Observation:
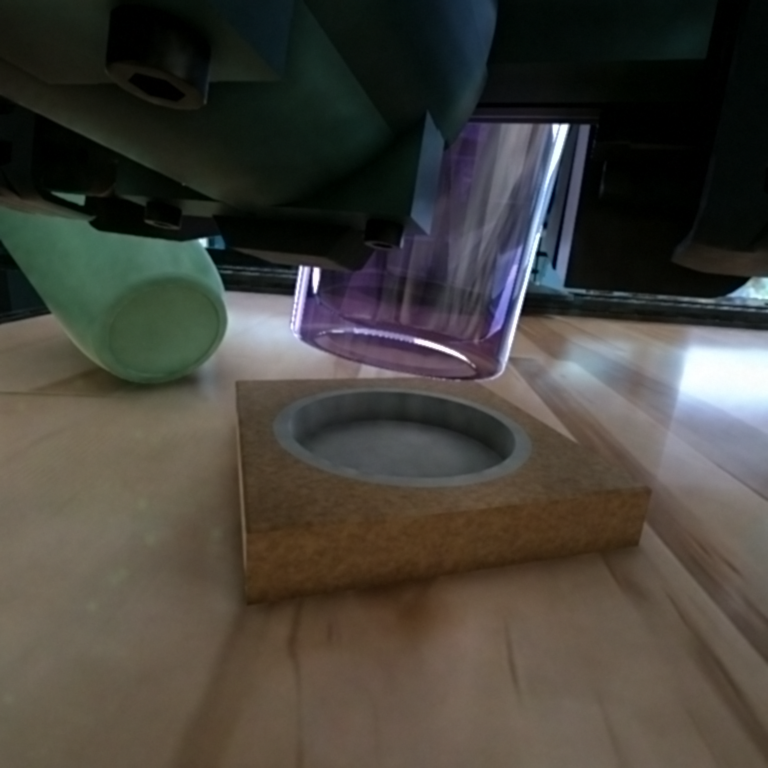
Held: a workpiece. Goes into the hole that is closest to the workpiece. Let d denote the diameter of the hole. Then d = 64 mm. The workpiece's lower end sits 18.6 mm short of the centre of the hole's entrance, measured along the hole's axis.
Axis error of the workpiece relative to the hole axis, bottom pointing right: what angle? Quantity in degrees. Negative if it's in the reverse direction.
-7
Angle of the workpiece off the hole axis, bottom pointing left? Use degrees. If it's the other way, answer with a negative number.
7
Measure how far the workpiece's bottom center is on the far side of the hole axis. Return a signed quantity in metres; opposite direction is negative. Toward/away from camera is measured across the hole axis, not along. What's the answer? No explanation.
0.0063
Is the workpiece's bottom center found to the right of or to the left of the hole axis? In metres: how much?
left, 0.0036 m
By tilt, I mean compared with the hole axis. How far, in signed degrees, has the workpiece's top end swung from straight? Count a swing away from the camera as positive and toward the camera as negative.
+24°
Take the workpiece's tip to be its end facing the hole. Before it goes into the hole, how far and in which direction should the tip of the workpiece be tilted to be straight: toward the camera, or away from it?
24° away from the camera
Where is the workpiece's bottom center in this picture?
(394, 356)
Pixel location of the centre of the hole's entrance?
(401, 425)
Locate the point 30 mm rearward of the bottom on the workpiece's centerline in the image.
(415, 259)
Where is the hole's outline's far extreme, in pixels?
(403, 392)
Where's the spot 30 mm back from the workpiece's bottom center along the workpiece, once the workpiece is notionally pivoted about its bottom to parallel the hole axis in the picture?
(403, 249)
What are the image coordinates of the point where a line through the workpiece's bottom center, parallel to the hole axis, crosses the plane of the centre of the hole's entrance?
(390, 416)
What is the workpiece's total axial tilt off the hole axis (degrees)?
25°
